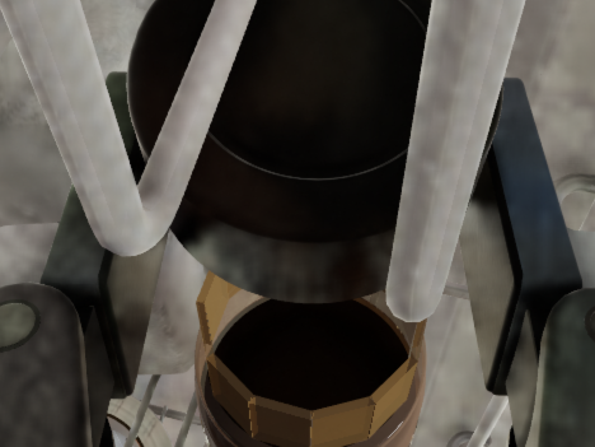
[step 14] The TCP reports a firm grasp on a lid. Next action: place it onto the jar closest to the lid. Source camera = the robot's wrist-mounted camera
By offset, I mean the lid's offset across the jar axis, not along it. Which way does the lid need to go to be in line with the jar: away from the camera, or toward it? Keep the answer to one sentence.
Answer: It needs to go toward the camera.
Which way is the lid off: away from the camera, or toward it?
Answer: away
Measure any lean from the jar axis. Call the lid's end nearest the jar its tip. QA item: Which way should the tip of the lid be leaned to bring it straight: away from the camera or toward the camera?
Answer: The tip should be leaned 8° toward the camera.
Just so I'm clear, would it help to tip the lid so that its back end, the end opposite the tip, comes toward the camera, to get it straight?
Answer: No
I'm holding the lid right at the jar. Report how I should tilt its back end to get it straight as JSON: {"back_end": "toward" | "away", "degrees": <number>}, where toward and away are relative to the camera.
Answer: {"back_end": "away", "degrees": 8}
